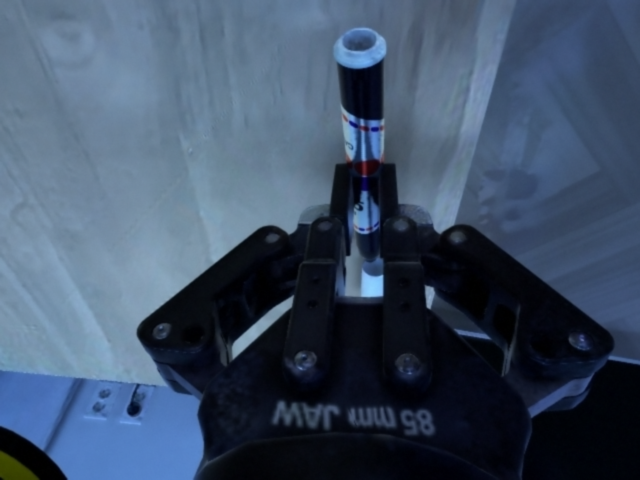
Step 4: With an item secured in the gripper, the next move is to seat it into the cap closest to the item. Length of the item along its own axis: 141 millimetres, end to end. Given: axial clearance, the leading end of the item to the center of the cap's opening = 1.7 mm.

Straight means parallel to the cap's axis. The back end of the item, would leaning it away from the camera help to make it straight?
Yes
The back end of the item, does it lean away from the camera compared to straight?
No
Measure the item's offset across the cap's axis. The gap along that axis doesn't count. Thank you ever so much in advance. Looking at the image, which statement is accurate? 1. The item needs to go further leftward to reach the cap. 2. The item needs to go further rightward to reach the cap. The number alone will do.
2
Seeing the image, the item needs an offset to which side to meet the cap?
The right
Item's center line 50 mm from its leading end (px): x=367, y=210
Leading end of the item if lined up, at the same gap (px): x=375, y=264
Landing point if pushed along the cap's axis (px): x=370, y=263
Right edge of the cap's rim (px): x=387, y=267
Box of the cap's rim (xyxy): [362, 257, 387, 276]
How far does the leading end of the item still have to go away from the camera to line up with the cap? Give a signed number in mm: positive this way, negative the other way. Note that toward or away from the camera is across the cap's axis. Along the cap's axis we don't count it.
-2
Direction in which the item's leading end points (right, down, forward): [0.12, 0.52, 0.85]
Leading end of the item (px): x=370, y=261
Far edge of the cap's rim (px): x=375, y=257
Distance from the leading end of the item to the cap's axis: 4 mm
